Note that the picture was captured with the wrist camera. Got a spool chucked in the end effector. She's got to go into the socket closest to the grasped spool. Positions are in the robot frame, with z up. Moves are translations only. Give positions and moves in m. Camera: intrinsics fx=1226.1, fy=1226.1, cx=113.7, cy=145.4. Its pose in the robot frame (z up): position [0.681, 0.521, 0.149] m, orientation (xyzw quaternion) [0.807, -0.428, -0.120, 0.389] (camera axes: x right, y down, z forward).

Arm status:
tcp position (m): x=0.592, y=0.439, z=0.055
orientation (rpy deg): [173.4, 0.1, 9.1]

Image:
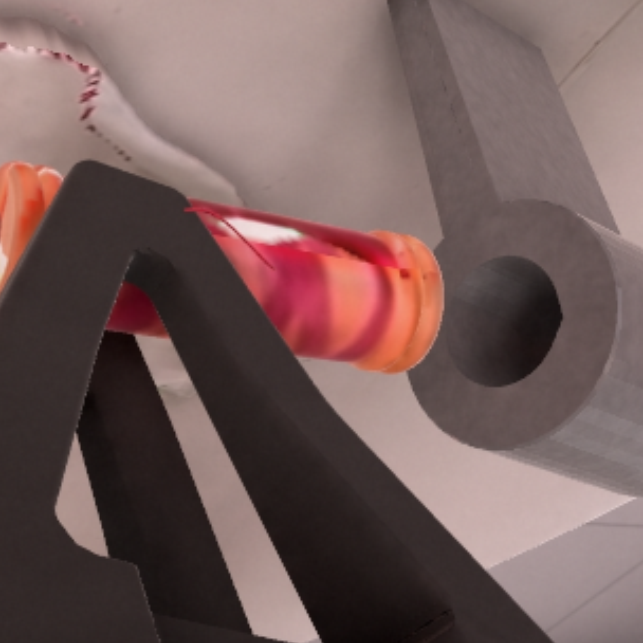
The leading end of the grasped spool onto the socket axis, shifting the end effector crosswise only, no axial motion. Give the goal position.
x=0.591, y=0.439, z=0.049
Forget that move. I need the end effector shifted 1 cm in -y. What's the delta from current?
x=0.000, y=-0.010, z=0.000
